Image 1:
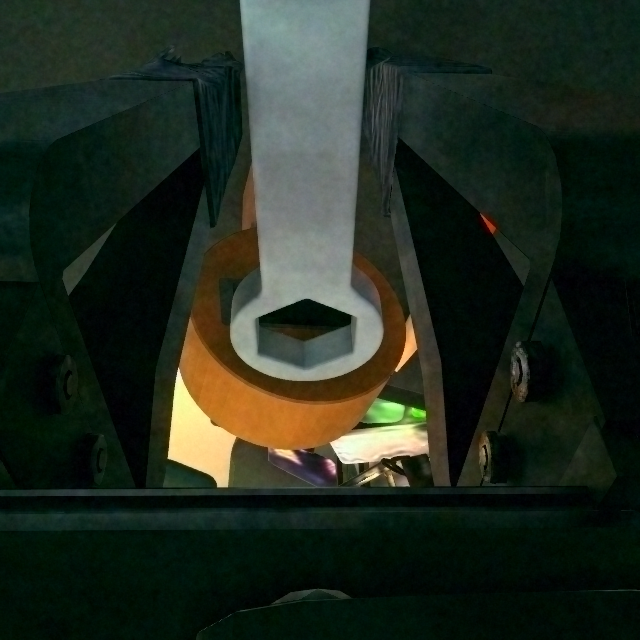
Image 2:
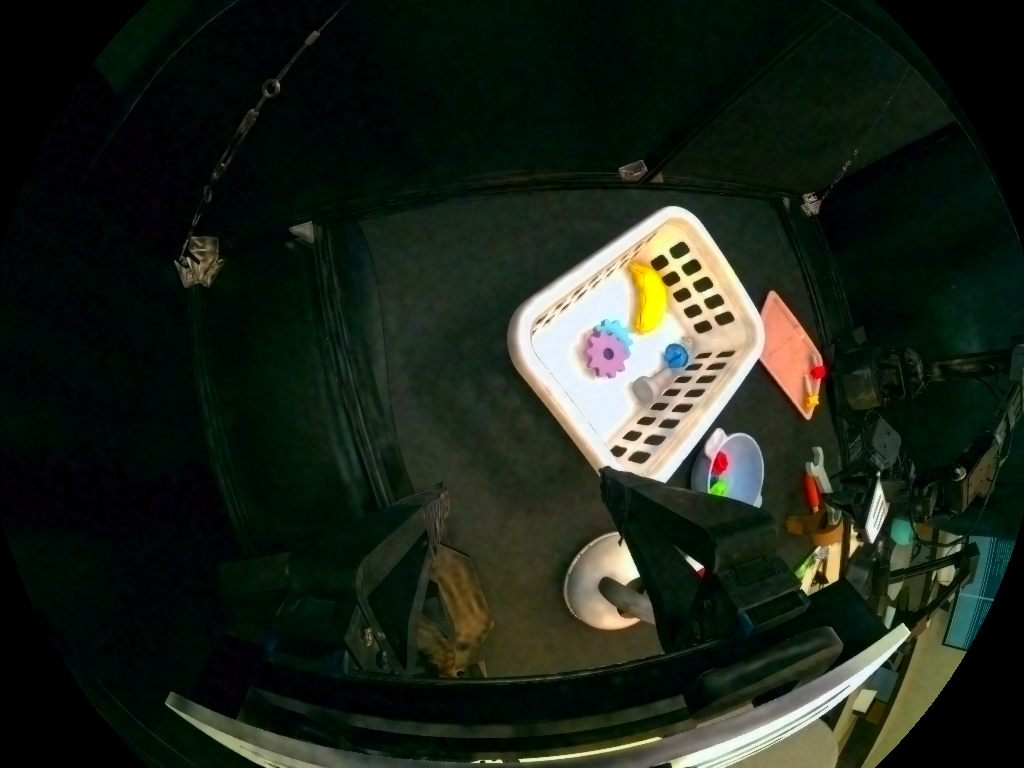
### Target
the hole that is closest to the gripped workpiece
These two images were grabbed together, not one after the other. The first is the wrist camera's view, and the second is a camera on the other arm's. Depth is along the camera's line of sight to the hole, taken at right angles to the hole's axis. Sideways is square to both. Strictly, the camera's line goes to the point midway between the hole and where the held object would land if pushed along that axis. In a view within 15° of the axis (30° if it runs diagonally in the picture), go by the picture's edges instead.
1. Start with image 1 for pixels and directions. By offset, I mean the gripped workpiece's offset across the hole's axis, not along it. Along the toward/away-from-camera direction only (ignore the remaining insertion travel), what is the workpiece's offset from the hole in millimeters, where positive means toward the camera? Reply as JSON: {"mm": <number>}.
{"mm": 26.0}
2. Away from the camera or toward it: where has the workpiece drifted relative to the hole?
Toward it
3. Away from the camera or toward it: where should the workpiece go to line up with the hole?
Away from it
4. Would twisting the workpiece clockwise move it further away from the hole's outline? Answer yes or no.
Yes
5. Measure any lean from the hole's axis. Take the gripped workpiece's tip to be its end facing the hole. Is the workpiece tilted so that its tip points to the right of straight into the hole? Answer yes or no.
yes
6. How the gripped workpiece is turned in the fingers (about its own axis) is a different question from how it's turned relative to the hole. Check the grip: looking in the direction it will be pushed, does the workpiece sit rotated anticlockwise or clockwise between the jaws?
It sits rotated anticlockwise between the jaws.
